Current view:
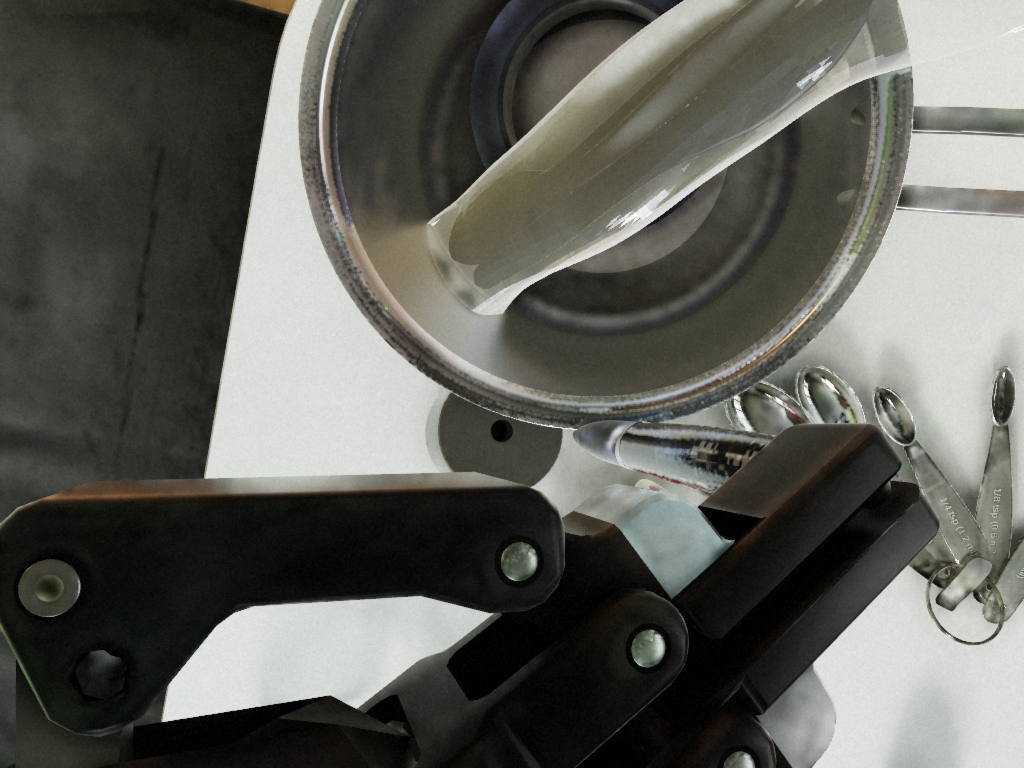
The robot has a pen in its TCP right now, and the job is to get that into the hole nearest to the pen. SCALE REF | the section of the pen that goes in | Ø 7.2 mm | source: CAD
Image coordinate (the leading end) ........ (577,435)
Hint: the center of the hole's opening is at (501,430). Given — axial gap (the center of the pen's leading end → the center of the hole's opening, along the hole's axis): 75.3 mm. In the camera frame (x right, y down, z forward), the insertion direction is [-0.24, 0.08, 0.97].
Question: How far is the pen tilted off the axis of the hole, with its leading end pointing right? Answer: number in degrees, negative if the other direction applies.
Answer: 2
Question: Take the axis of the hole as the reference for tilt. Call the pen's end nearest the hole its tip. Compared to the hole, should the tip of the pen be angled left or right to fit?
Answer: Left.
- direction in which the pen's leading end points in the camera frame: [-0.21, 0.01, 0.98]
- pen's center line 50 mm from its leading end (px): (637,446)
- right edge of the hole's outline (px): (512,430)
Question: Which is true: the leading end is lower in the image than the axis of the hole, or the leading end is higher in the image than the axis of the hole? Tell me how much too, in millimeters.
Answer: lower, 3.4 mm
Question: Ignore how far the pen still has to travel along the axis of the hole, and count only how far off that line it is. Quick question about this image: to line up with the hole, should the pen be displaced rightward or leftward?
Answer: It should be displaced leftward.
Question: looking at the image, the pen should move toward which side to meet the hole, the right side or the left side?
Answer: the left side
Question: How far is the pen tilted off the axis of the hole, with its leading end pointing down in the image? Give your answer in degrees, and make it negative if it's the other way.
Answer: -4
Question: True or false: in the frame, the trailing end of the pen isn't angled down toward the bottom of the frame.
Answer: False
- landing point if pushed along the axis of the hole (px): (515,439)
